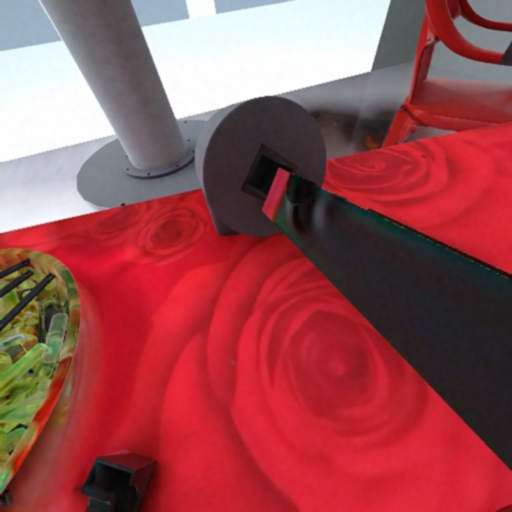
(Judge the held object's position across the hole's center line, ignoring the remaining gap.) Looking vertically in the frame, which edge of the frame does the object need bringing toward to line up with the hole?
The top edge
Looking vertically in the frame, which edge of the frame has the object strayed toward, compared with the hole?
The bottom edge
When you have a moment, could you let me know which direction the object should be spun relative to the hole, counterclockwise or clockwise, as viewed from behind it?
Clockwise
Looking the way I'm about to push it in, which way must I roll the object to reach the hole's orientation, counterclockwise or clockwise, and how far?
Clockwise, 7°.
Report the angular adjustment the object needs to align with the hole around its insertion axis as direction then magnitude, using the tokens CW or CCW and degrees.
CW 7
